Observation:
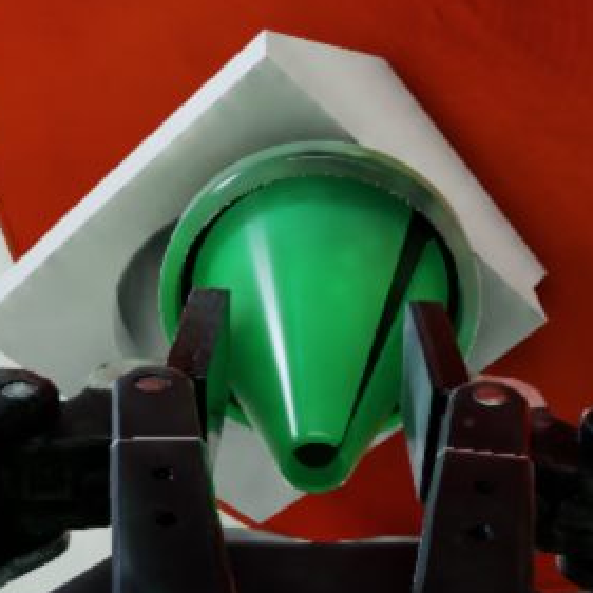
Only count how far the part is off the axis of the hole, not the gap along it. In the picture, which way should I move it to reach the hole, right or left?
left
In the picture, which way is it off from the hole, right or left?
right
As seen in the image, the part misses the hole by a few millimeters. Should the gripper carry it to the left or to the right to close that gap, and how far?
To the left, 14.4 mm
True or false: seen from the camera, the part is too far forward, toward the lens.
True
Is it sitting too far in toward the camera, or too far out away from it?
Too far in toward the camera
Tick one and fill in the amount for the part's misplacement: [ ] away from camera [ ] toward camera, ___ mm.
Toward camera, 15.2 mm
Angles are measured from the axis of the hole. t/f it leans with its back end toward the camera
true
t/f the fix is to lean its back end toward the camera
false
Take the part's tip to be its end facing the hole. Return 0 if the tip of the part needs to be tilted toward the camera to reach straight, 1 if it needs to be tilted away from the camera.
0
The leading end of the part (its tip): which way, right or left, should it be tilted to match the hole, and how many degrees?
Left, 4.6°
